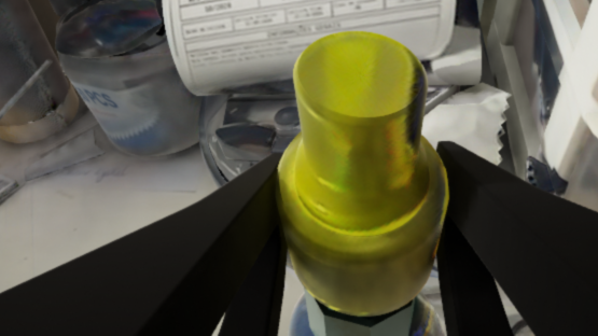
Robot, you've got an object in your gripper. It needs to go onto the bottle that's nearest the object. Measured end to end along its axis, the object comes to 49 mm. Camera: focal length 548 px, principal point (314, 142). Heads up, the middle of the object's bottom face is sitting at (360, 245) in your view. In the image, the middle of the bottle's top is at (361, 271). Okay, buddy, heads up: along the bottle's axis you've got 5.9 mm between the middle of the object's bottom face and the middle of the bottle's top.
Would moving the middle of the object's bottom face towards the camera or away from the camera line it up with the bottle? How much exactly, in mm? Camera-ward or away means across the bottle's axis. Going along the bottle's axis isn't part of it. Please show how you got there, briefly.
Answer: Lower end at (360, 245), bottle at (361, 271)
Gap along the axis ≈ 5.9 mm
Pushed straight on, it lands at (360, 261)
Its miss has a component of 9.7 px away from the camera
Scale that way ≈ 4.34 px/mm
Offset = 9.7 / 4.34 = 2.2 mm
Answer: Towards, 2.2 mm

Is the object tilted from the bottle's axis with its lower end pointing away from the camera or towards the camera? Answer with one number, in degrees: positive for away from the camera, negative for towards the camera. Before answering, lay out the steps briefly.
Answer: Lower end at (360, 245)
30 mm back along its center line: (360, 158)
If it were straight, that would be at (360, 139)
The difference has a component of 17.7 px towards the camera
At about 4.74 px/mm, that's 17.7 / 4.74 = 3.7 mm
Its back end leans asin(3.7 / 30) = 7° that way, so its lower end points away from the camera
Answer: +7

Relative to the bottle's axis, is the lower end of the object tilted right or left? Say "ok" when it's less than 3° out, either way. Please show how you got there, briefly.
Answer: Lower end at (360, 245)
30 mm back along its center line: (360, 158)
If it were straight, that would be at (360, 139)
The difference has a component of 0.7 px left
At about 6.49 px/mm, that's 0.7 / 6.49 = 0.1 mm
Its back end leans asin(0.1 / 30) = 0° that way
Answer: ok

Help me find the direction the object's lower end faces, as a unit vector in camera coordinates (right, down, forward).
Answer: [0.07, 0.59, 0.80]

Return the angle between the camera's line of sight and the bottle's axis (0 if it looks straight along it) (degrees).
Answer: 30°

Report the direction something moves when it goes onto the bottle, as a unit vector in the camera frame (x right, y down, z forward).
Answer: [0.06, 0.69, 0.72]

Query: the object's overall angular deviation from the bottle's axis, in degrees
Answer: 7°
